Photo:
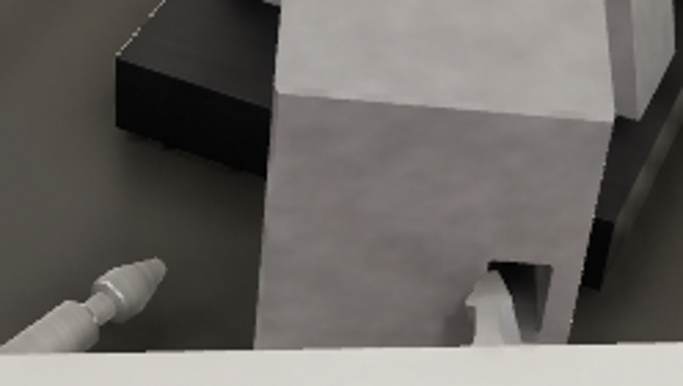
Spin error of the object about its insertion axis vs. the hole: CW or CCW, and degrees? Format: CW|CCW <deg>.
CCW 17

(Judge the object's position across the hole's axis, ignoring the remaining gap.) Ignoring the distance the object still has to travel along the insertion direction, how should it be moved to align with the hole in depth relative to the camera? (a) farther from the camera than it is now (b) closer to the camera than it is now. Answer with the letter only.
a

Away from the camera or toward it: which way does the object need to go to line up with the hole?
away

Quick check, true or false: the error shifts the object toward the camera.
True

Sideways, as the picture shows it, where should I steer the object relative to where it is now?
Further right

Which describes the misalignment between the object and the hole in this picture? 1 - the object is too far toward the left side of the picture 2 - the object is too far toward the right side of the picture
1
